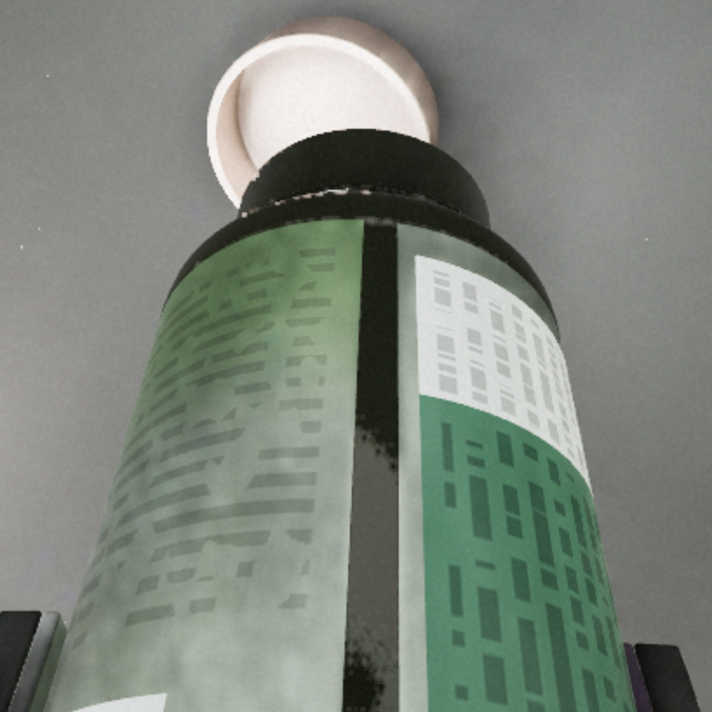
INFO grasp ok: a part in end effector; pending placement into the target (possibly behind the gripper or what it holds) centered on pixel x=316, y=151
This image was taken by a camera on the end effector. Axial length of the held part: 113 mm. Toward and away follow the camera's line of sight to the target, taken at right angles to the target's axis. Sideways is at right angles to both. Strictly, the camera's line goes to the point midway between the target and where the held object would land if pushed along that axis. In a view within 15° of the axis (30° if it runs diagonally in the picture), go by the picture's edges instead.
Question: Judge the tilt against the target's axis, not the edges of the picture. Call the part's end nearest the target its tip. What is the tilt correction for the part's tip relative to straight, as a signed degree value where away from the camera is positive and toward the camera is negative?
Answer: +7°
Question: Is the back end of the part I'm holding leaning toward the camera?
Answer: No.
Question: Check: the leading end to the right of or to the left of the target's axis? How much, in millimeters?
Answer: right, 16.4 mm
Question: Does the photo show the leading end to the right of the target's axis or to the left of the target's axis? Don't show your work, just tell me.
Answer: right
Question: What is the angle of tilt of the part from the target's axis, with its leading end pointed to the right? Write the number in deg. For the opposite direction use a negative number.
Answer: -13
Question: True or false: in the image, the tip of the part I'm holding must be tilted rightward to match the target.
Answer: True
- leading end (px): [362, 233]
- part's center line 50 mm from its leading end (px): [352, 463]
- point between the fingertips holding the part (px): [340, 626]
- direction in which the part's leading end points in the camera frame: [0.06, -0.71, 0.70]
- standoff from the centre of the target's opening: 33.3 mm
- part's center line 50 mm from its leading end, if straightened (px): [293, 410]
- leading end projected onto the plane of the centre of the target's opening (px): [390, 162]
